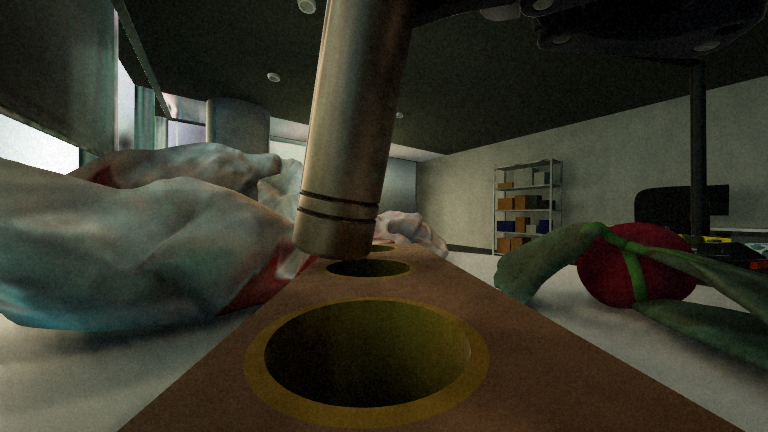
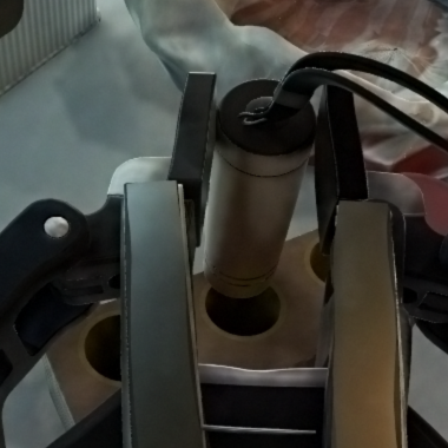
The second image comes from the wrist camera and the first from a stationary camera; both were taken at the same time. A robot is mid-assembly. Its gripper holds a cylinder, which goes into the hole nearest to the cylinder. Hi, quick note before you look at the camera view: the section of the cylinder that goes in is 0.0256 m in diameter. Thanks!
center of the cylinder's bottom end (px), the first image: (332, 247)
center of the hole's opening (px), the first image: (368, 266)
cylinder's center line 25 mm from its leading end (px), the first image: (344, 172)
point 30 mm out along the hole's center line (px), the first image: (369, 172)
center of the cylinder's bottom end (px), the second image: (239, 267)
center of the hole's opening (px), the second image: (243, 304)
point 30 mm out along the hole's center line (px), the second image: (254, 252)
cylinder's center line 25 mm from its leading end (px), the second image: (245, 234)
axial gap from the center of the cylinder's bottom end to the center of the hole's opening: 5 mm
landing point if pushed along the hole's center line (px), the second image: (237, 275)
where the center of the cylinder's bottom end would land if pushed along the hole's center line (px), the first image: (332, 263)
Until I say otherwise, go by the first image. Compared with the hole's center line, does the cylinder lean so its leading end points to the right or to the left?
left
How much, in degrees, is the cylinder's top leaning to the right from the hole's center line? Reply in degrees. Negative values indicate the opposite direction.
+9
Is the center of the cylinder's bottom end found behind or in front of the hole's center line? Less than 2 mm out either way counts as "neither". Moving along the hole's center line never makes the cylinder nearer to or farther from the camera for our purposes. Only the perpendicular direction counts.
behind
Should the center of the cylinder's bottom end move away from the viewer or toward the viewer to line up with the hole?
toward
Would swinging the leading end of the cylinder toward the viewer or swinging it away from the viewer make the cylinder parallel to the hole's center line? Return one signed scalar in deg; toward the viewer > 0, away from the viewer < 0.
+8
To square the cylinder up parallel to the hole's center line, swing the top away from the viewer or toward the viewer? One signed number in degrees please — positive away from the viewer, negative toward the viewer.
+8
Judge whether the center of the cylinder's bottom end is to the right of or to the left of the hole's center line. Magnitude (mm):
left, 12 mm
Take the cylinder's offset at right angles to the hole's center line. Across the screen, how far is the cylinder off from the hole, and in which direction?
12 mm to the left
